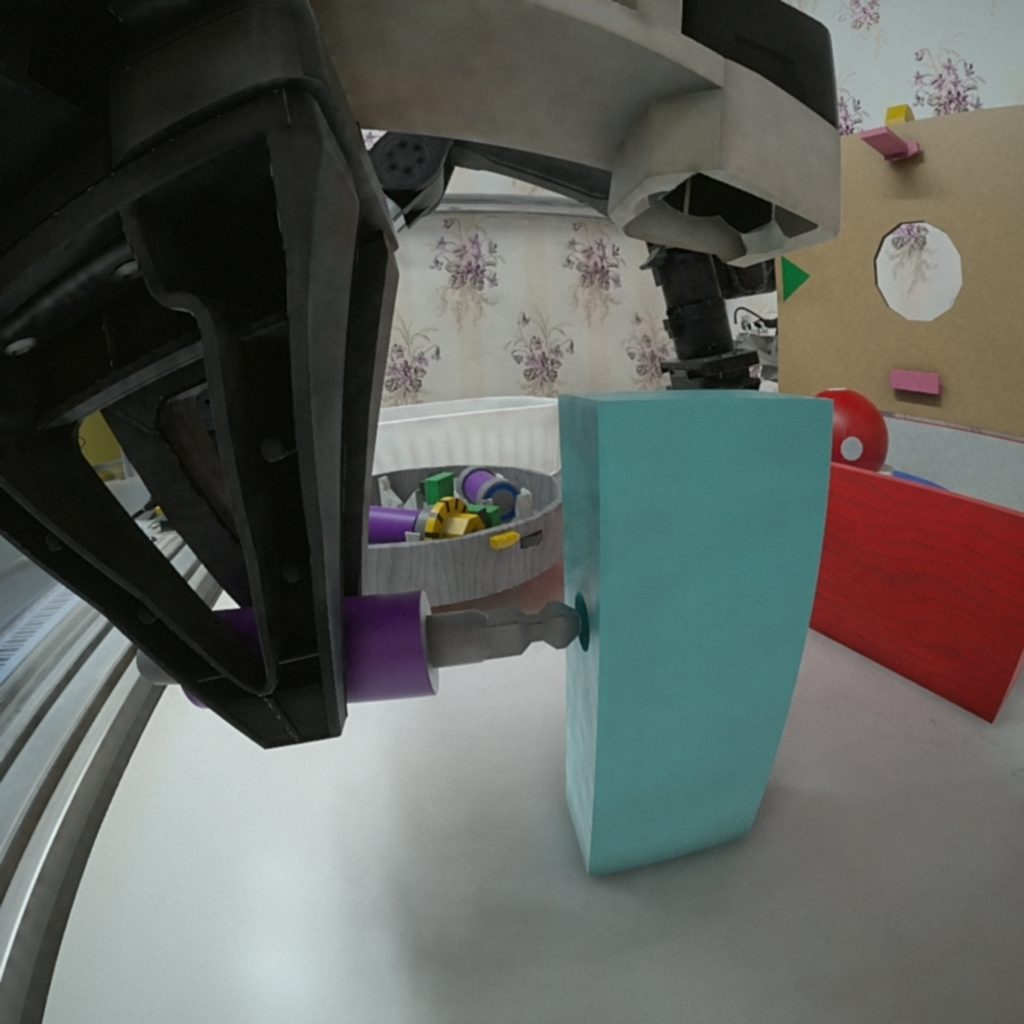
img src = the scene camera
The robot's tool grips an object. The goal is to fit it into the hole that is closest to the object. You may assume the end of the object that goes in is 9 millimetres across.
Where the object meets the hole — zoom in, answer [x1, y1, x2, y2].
[380, 480, 620, 720]
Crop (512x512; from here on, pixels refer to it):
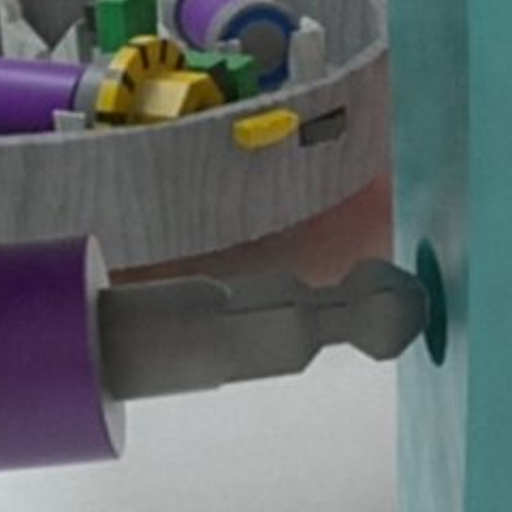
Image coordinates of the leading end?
(424, 301)
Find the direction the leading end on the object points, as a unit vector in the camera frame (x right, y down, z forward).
[0.99, -0.13, 0.08]
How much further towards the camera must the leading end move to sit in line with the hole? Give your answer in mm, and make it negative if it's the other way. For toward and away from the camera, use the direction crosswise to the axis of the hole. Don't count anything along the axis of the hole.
-1.5
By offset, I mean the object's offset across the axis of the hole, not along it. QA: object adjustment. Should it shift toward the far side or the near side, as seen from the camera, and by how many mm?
Far side, 1.5 mm
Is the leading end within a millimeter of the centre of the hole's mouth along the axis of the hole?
Yes
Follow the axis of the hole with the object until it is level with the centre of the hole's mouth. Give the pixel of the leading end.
(434, 299)
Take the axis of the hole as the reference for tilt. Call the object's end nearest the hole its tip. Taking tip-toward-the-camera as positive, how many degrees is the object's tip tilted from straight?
2 degrees
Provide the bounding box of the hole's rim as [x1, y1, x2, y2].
[415, 236, 447, 367]
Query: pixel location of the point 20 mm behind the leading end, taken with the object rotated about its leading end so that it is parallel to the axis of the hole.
(169, 329)
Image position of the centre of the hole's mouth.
(430, 301)
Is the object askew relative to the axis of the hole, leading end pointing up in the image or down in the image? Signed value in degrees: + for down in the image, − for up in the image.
-2
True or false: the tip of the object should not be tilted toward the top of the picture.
True
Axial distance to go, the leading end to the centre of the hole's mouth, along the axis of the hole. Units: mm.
0.8 mm
